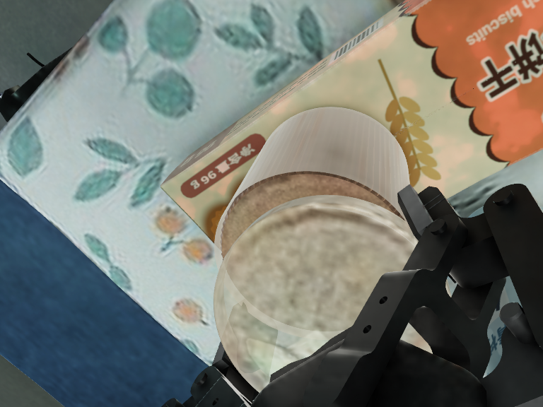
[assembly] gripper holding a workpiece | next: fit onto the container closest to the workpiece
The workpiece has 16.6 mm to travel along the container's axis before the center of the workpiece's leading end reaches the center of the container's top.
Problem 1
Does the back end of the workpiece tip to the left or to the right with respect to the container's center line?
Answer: Left
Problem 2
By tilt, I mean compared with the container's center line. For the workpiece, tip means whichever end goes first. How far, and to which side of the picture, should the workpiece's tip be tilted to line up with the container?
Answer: 4.2° to the left
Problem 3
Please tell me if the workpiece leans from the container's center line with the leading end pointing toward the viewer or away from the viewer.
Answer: Away
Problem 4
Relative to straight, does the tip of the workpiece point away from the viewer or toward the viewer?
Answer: away
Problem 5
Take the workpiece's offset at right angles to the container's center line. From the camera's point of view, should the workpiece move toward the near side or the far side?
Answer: Toward the near side.
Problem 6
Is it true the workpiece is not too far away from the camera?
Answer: No
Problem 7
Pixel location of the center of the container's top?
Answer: (313, 260)
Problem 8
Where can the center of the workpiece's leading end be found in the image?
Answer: (331, 304)
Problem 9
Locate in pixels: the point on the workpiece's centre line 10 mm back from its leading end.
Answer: (327, 318)
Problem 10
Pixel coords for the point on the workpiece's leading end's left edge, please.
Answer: (224, 278)
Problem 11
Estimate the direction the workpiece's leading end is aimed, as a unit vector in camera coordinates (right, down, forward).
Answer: [0.25, -0.26, 0.93]
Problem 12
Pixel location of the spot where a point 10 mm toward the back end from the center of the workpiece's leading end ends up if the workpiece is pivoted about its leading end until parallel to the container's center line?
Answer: (328, 324)
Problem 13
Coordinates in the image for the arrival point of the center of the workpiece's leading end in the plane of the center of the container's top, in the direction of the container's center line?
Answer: (335, 276)
